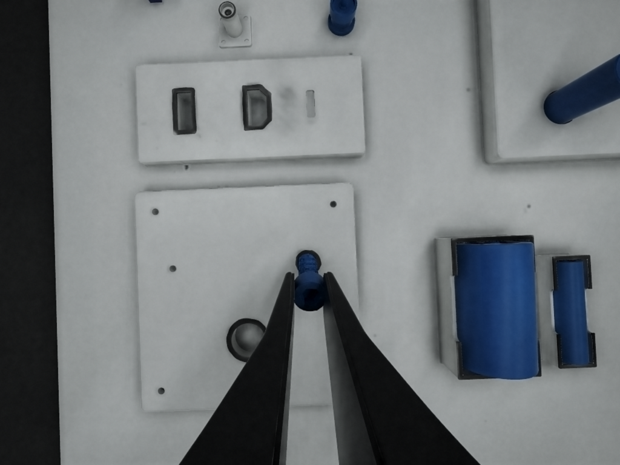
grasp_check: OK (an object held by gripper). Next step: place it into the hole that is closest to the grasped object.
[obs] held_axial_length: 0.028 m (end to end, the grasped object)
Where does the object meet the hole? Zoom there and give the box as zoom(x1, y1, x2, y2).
zoom(250, 230, 350, 330)
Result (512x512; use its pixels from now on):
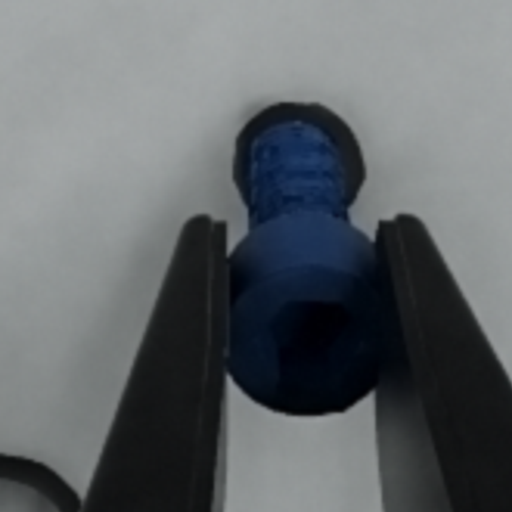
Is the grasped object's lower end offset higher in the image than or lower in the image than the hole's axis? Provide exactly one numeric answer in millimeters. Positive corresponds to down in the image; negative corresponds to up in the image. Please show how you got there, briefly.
Leading end at (291, 161), hole at (297, 166)
Gap along the axis ≈ 18.2 mm
Pushed straight in, it lands at (294, 147)
Its miss has a component of 18.0 px up in the image
Scale that way ≈ 10.18 px/mm
Offset = 18.0 / 10.18 = 1.8 mm
Answer: -1.8
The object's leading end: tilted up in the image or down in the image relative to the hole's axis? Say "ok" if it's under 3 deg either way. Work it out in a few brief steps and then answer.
Leading end at (291, 161)
20 mm back along its center line: (298, 277)
If it were straight, that would be at (288, 180)
The difference has a component of 98.7 px down in the image
At about 13.32 px/mm, that's 98.7 / 13.32 = 7.4 mm
Its tail end leans asin(7.4 / 20) = 22° that way, so its leading end points up in the image
Answer: up
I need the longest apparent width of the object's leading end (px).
93 px
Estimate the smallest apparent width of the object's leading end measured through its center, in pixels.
84 px
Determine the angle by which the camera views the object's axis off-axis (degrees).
26 deg
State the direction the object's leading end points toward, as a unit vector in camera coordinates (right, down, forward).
[-0.03, -0.35, 0.94]
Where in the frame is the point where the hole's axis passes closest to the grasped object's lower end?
(295, 181)
